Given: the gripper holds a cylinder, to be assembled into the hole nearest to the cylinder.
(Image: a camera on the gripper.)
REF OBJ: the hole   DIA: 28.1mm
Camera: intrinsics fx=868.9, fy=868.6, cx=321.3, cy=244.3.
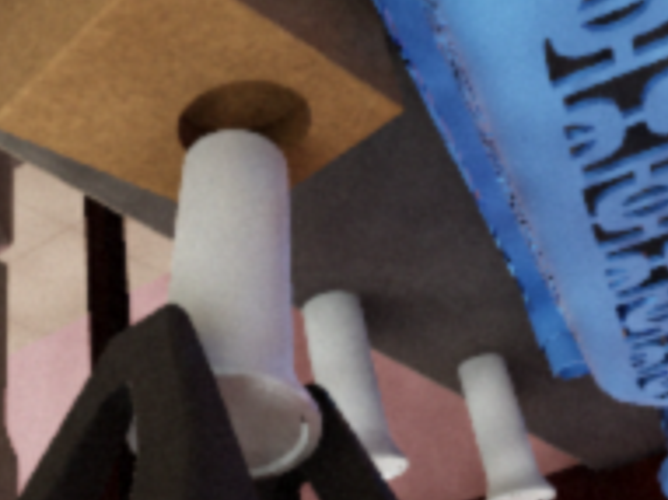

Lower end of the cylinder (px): (235, 170)
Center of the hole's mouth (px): (245, 127)
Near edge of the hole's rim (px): (238, 80)
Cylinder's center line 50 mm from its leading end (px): (227, 355)
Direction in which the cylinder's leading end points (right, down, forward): [-0.04, -0.70, 0.72]
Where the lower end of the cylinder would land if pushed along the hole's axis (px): (233, 152)
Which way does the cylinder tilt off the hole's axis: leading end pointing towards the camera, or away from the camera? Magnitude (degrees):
Away, 15°
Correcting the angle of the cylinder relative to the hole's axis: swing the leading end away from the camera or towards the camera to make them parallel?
Towards
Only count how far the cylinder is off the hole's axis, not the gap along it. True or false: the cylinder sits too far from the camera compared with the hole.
True
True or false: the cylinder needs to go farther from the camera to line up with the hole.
False
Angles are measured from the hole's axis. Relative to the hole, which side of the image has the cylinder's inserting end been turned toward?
Right
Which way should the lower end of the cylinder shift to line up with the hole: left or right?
Right
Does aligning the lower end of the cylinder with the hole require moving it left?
No
